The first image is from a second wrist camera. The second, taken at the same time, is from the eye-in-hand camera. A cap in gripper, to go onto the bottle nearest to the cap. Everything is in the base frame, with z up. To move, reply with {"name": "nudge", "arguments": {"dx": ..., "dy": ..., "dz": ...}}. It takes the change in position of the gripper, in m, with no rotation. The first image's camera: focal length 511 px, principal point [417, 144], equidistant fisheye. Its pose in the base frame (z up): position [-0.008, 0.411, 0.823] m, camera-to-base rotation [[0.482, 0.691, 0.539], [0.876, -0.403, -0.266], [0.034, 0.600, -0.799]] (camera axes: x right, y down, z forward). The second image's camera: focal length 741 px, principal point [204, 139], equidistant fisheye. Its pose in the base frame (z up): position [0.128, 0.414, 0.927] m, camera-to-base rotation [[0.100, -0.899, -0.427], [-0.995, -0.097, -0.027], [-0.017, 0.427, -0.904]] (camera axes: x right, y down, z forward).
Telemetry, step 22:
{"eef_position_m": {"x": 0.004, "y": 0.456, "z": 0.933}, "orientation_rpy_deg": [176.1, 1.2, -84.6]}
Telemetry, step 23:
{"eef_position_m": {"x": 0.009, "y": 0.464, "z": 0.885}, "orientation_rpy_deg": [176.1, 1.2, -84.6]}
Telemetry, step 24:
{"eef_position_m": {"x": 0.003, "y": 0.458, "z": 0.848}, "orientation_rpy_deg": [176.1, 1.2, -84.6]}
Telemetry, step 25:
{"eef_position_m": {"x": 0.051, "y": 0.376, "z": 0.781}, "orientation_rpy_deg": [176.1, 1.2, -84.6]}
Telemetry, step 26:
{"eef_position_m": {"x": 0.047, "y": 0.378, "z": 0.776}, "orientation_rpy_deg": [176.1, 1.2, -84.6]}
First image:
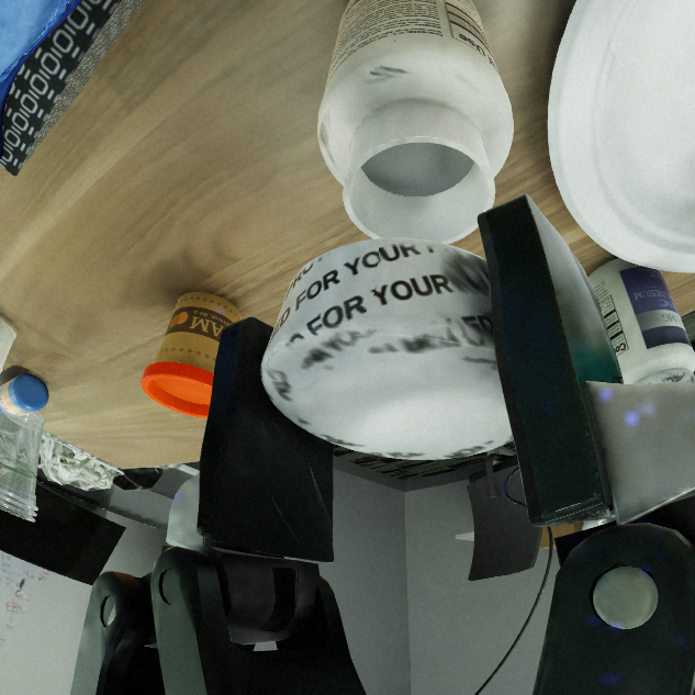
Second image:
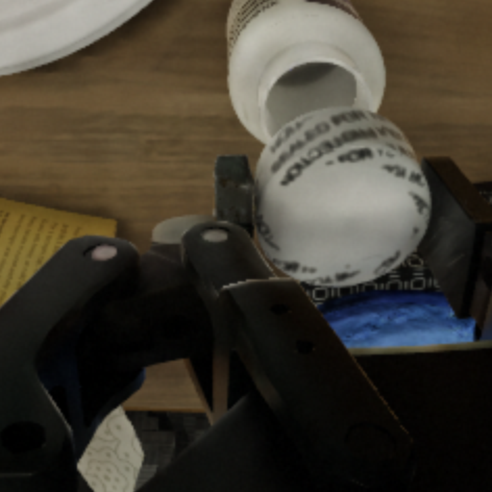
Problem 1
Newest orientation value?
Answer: [176.1, 1.2, -84.6]

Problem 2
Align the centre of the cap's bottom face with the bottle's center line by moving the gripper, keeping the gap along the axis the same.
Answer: {"name": "nudge", "arguments": {"dx": 0.003, "dy": 0.001, "dz": 0.000}}

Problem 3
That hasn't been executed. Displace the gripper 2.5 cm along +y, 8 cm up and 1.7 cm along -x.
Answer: {"name": "nudge", "arguments": {"dx": -0.017, "dy": 0.025, "dz": 0.080}}

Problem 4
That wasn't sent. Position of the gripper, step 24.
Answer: {"x": 0.003, "y": 0.458, "z": 0.848}
